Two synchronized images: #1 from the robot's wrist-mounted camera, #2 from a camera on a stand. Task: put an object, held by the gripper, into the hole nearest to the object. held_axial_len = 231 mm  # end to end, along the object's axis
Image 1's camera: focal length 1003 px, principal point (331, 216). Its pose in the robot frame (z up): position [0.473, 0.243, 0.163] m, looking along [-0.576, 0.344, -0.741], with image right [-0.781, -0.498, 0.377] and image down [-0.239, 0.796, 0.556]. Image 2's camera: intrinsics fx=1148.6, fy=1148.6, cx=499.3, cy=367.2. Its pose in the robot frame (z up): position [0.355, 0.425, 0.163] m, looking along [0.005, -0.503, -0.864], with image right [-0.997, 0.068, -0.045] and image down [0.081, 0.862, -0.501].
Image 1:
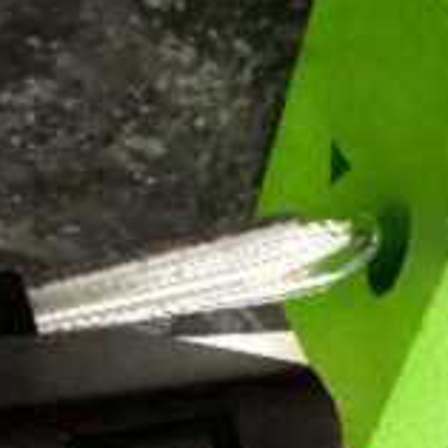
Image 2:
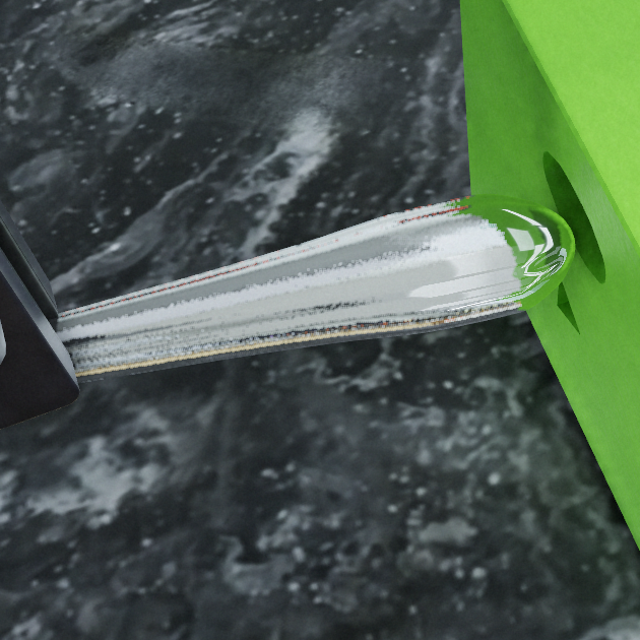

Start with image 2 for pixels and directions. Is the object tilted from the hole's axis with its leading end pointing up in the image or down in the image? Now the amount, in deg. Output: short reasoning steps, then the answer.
Leading end at (571, 235)
50 mm back along its center line: (266, 309)
If it were straight, that would be at (273, 342)
The difference has a component of 32.7 px up in the image
At about 6.68 px/mm, that's 32.7 / 6.68 = 4.9 mm
Its tail end leans asin(4.9 / 50) = 6° that way, so its leading end points down in the image
=> Down, 6°

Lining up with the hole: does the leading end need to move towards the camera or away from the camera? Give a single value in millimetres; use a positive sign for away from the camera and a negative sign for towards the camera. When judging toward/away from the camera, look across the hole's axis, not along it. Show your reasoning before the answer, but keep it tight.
Image 2: leading end at (571, 235), hole at (573, 216)
Image 1: leading end at (376, 237), hole at (387, 247)
Let g be the gap along the axis, d the offset away from image 2's camera, and s the offset downward in image 2
s ≈ 2.7 mm
In image 2 it looks 1.3 mm out along the axis: 0.97 g + 0.25 d = 1.3
In image 1 it looks -2.3 mm across the axis (down is positive): -0.95 d + 0.33 s = -2.3
Solving: g = 0.5 mm, d = 3.4 mm
=> -3.4

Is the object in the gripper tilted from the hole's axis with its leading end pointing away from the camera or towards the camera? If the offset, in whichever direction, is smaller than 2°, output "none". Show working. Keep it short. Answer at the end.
If it were straight, the object would be seen about 76° from end-on
It's seen about 67° from end-on
Its tail end leans 76 - 67 = 9° towards the camera, so its leading end points away from the camera
=> Away

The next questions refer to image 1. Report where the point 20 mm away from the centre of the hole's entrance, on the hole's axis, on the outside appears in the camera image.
(299, 251)

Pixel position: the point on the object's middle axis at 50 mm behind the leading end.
(160, 276)

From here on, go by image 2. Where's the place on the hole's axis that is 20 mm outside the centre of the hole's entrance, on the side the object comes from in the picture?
(455, 258)

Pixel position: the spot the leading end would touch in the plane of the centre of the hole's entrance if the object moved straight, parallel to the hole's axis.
(574, 234)

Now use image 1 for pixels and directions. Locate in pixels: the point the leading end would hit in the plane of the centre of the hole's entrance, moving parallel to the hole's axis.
(378, 237)

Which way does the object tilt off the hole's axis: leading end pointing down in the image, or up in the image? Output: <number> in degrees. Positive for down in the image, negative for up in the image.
-7
